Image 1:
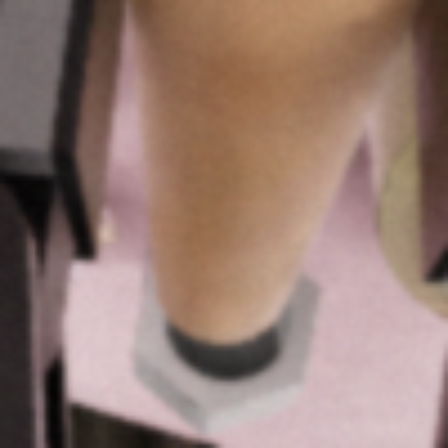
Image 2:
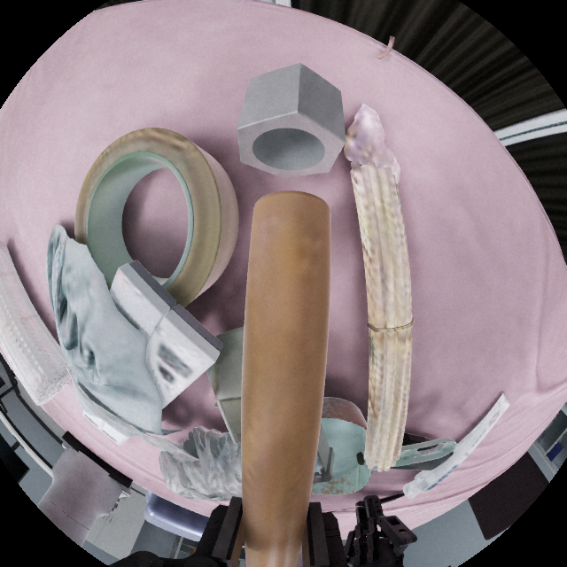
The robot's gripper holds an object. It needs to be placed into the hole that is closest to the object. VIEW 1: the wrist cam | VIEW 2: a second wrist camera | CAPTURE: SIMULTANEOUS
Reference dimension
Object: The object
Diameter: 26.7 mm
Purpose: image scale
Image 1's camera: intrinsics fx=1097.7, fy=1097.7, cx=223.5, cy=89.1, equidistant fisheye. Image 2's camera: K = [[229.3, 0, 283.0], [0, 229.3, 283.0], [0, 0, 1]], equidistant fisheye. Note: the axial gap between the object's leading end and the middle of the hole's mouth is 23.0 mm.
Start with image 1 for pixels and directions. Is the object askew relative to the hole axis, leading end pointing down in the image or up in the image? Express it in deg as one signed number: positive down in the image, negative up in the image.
-3
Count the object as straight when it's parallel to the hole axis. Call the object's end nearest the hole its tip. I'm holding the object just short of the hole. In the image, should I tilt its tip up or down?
Down
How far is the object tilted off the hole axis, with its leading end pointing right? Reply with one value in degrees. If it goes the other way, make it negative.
1
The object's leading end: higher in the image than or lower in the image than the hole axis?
higher
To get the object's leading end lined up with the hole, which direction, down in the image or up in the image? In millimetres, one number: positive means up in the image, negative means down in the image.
-2.4
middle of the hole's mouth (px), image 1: [227, 318]
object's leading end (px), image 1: [221, 278]
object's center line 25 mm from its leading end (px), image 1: [227, 247]
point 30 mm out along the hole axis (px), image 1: [237, 281]
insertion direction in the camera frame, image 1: [-0.06, 0.44, 0.90]
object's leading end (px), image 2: [292, 207]
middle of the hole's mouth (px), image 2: [288, 151]
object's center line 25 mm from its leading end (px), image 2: [289, 278]
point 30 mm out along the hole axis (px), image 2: [283, 223]
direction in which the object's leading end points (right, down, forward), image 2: [0.05, -0.99, 0.13]
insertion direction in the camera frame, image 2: [0.07, -0.99, 0.07]
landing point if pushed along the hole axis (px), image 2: [295, 155]
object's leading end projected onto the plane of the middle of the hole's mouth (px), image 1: [215, 308]
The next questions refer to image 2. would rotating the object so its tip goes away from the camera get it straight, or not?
no
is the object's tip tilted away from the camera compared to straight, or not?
yes
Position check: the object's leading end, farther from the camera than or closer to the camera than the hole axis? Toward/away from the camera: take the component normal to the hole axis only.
farther
